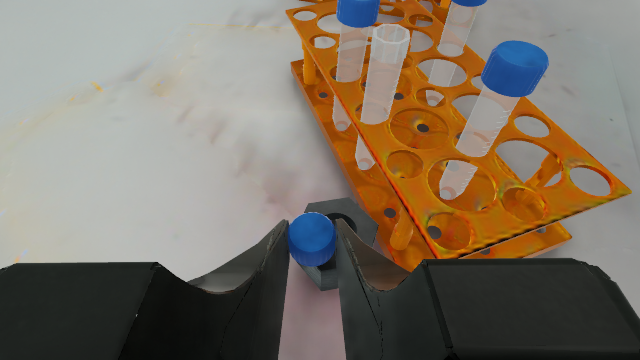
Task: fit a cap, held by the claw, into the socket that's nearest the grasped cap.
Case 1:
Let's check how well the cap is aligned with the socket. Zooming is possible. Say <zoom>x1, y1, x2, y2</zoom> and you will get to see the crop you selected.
<zoom>210, 160, 390, 340</zoom>
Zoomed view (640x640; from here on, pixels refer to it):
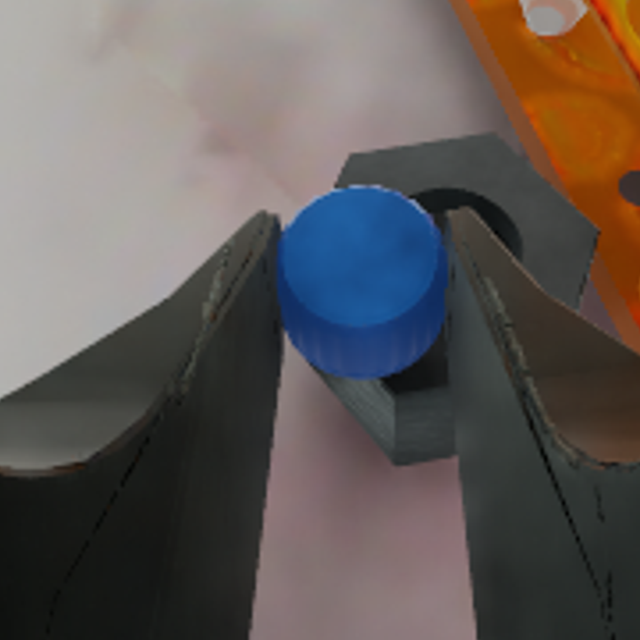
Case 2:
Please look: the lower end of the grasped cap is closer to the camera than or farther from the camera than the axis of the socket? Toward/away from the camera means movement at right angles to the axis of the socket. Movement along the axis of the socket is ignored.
Closer
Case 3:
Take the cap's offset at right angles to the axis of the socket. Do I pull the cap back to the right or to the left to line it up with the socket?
right
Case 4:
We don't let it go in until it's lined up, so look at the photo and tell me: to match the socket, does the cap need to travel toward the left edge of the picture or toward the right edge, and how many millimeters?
Toward the right edge, 11.6 mm
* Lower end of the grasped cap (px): (363, 299)
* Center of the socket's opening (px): (447, 253)
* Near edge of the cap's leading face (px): (361, 379)
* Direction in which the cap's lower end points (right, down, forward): [0.01, 0.59, 0.80]
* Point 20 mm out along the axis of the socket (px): (451, 182)
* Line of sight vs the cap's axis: 26°
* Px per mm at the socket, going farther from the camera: 6.1
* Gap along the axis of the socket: 14.6 mm
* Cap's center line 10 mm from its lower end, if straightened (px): (360, 263)
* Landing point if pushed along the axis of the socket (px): (366, 345)
